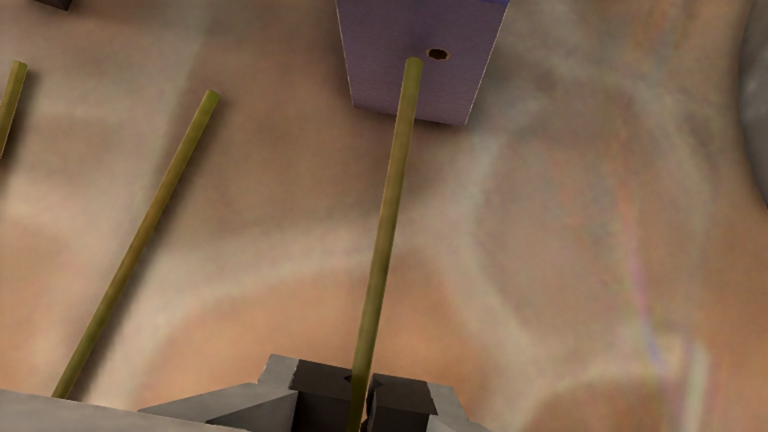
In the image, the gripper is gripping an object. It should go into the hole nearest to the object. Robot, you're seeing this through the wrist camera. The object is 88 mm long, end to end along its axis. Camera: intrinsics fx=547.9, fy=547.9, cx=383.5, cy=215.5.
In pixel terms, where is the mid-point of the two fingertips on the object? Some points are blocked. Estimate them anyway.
(353, 407)

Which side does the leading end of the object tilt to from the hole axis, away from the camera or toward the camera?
Away

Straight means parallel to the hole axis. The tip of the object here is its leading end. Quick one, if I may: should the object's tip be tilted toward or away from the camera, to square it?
Toward

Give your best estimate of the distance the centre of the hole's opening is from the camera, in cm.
12.8 cm

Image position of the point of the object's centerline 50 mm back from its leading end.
(375, 282)

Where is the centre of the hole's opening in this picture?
(437, 54)

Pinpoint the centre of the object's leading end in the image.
(414, 61)

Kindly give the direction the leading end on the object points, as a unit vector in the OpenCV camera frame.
[0.17, -0.94, 0.29]

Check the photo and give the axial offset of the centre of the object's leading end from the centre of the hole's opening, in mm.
3 mm

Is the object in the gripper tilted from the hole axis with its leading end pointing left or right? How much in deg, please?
Left, 1°

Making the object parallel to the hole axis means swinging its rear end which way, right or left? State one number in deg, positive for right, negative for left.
-1
